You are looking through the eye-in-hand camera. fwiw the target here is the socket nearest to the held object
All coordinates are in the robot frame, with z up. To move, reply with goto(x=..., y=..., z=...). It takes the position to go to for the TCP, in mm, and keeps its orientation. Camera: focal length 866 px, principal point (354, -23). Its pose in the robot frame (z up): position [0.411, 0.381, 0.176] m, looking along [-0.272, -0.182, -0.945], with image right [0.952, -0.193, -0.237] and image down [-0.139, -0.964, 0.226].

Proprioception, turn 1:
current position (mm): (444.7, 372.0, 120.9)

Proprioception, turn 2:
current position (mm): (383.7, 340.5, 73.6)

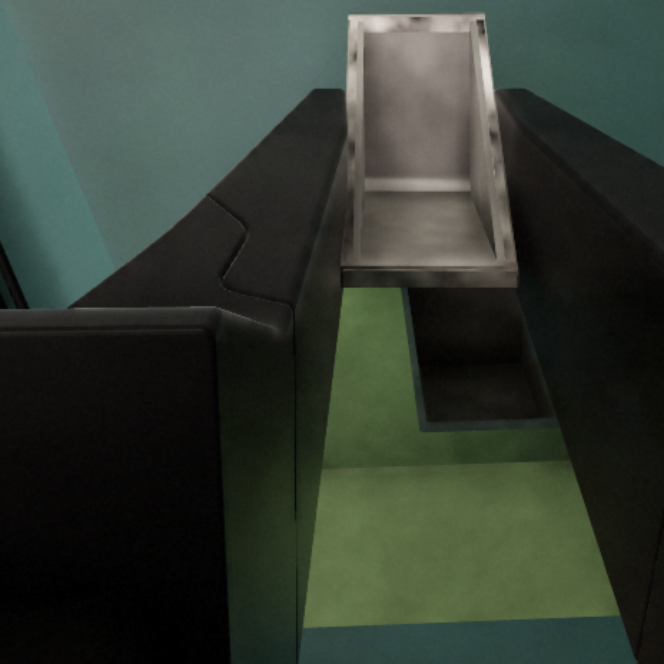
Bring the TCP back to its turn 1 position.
goto(x=444.7, y=372.0, z=120.9)
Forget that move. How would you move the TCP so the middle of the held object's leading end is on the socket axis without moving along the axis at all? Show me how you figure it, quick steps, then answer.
Now at (383.7, 340.5, 73.6)
Move by (5.8, -1.1, -16.7)
x: 383.7 + 5.8 = 389.5
y: 340.5 - 1.1 = 339.4
z: 73.6 - 16.7 = 56.9
=> goto(x=389.5, y=339.4, z=56.9)
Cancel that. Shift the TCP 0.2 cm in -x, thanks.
goto(x=381.7, y=340.5, z=73.6)
